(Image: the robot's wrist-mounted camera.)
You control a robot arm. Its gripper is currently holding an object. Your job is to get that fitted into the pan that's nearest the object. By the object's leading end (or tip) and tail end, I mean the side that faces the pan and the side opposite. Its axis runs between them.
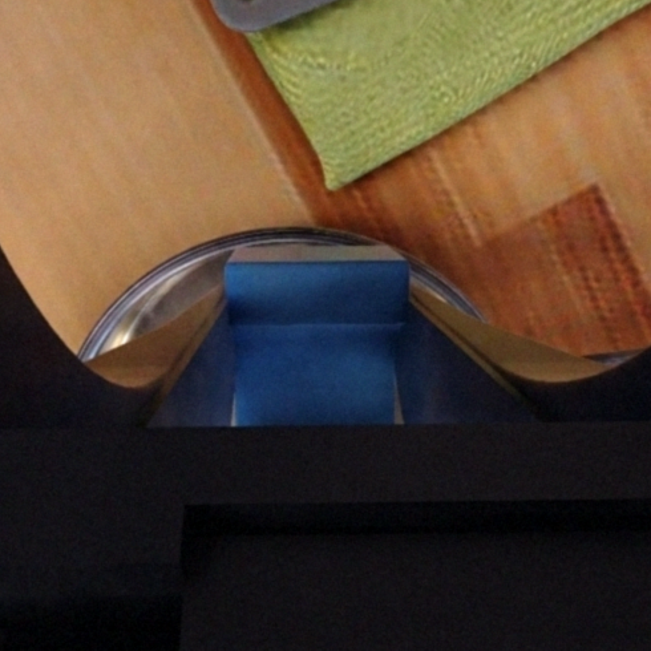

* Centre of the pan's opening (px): (293, 461)
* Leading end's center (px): (313, 396)
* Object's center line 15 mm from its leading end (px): (316, 419)
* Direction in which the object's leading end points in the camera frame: [0.00, -0.12, 0.99]
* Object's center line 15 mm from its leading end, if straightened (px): (314, 427)

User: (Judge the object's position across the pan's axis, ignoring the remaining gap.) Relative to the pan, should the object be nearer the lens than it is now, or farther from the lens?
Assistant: Farther

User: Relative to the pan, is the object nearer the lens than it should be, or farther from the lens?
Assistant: Nearer

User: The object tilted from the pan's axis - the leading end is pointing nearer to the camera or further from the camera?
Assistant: Further

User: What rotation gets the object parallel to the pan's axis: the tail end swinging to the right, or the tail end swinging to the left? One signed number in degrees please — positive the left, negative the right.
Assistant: 1
